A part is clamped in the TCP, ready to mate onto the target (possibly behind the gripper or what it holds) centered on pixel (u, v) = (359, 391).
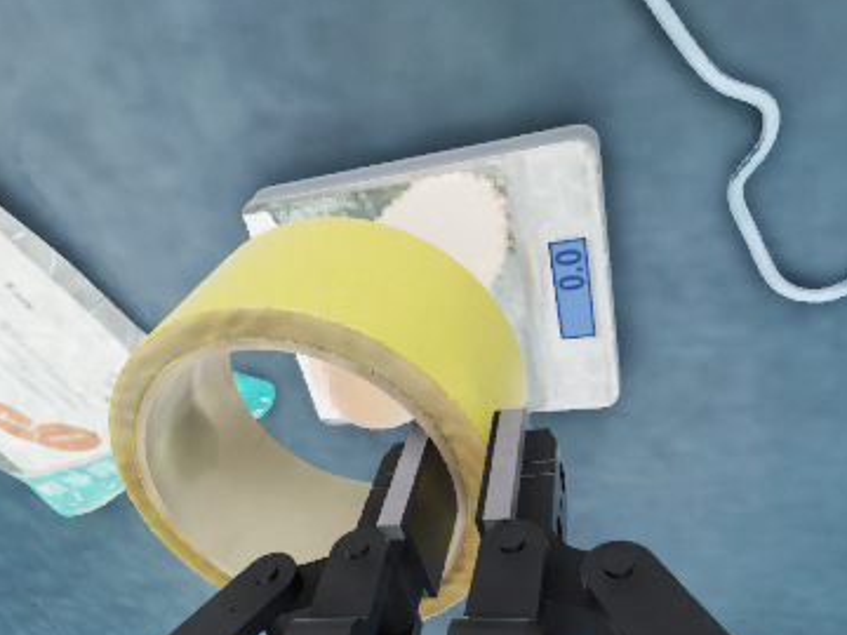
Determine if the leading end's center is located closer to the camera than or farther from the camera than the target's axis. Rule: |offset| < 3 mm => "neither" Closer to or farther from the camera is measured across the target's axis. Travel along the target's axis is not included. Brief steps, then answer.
Leading end at (354, 378), target at (359, 391)
Gap along the axis ≈ 12.2 mm
Pushed straight on, it lands at (365, 355)
Its miss has a component of 34.5 px closer to the camera
Scale that way ≈ 2.39 px/mm
Offset = 34.5 / 2.39 = 14.4 mm
Answer: Closer
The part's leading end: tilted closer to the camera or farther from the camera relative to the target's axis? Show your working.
If it were straight, the part would be seen about 41° from end-on
It's seen about 37° from end-on
Its rear end leans 41 - 37 = 4° closer to the camera, so its leading end points farther from the camera
Answer: Farther
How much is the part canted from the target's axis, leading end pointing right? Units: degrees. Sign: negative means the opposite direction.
+2
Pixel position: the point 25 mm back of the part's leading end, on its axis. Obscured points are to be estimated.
(329, 427)
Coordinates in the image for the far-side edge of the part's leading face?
(306, 487)
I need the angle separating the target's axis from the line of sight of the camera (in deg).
41
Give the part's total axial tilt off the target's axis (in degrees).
4
